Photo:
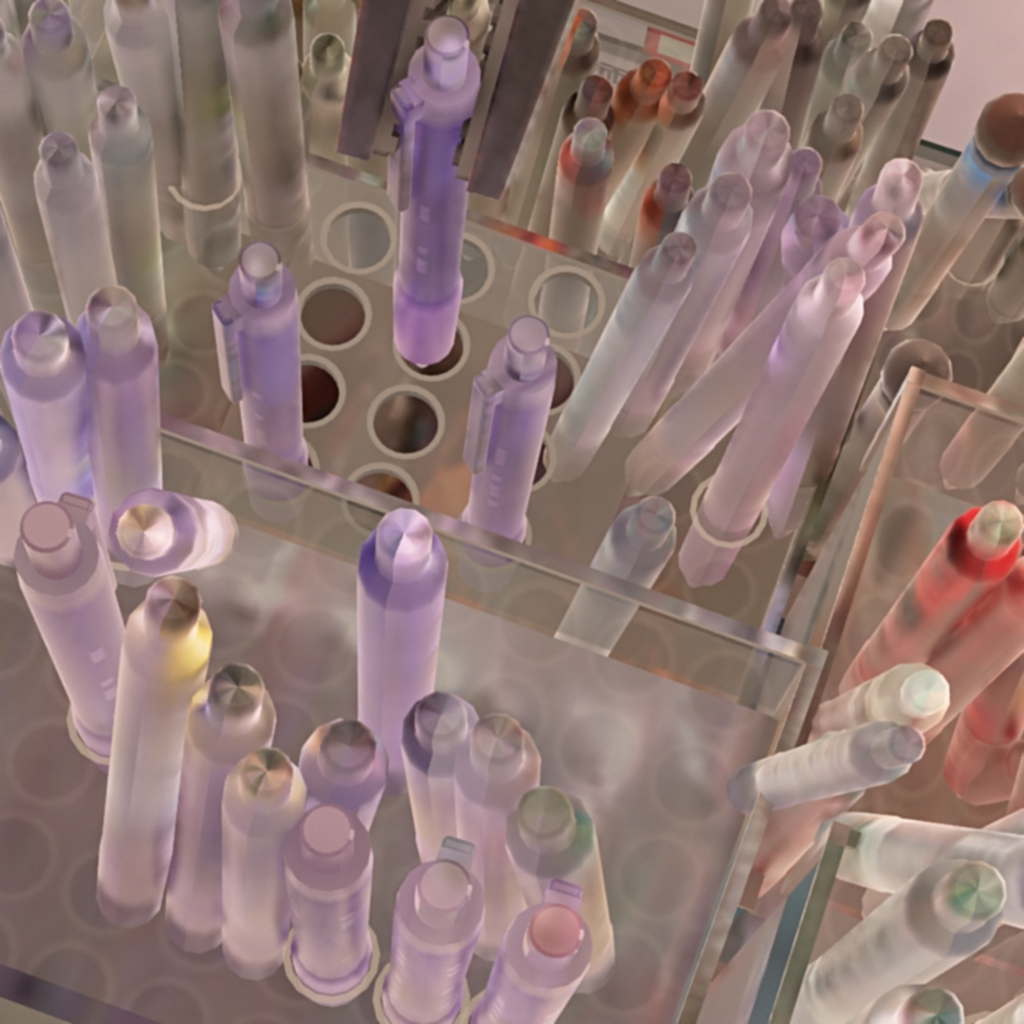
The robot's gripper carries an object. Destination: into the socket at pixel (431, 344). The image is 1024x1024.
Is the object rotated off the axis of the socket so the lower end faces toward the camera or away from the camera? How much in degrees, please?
0°

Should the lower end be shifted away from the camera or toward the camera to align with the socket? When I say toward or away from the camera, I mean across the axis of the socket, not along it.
Away

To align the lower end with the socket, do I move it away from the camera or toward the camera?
Away

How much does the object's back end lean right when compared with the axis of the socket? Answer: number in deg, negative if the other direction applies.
0
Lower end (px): (421, 363)
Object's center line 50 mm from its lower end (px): (429, 271)
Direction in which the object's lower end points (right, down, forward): [-0.05, 0.25, 0.97]
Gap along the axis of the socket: 4.9 mm
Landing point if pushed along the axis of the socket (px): (421, 372)
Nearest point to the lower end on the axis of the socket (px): (432, 335)
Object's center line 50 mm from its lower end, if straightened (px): (428, 269)
